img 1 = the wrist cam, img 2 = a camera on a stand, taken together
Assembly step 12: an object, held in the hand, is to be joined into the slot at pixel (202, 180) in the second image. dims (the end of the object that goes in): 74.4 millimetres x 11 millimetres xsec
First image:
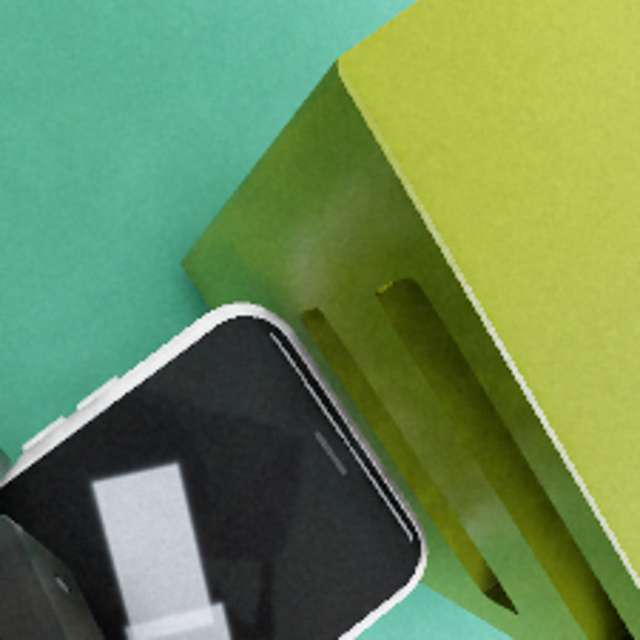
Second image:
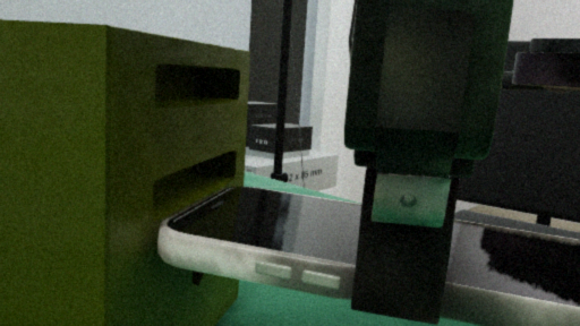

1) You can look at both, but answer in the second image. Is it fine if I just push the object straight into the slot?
Not yet. Tilt the object's tail end 3° toward the top of the picture, pivoting on its leading end. Move the object 12.7 mm toward the top of the picture and 8.5 mm away from the viewer. Then slide it straight in.

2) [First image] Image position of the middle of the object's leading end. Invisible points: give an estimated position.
[353, 426]

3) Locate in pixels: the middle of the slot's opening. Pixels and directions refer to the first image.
[411, 469]

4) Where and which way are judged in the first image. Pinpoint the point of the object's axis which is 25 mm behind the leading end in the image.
[260, 498]

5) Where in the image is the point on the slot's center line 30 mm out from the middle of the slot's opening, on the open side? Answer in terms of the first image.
[297, 562]

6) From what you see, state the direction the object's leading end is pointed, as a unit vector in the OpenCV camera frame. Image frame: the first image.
[0.79, -0.60, 0.06]

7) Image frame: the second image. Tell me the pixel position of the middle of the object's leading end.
[193, 215]

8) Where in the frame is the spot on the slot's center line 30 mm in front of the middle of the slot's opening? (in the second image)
[281, 188]

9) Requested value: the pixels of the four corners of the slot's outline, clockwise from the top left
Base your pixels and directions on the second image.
[153, 180], [236, 148], [235, 179], [152, 225]

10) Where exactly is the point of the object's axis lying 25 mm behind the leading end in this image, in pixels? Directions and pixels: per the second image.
[262, 227]

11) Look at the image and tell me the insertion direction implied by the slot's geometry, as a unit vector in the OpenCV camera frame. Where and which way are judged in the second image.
[-0.97, -0.10, 0.21]

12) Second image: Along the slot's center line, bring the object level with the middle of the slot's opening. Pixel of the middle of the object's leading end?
[188, 214]

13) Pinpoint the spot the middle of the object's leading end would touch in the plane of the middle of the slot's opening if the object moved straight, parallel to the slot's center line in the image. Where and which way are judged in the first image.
[360, 421]
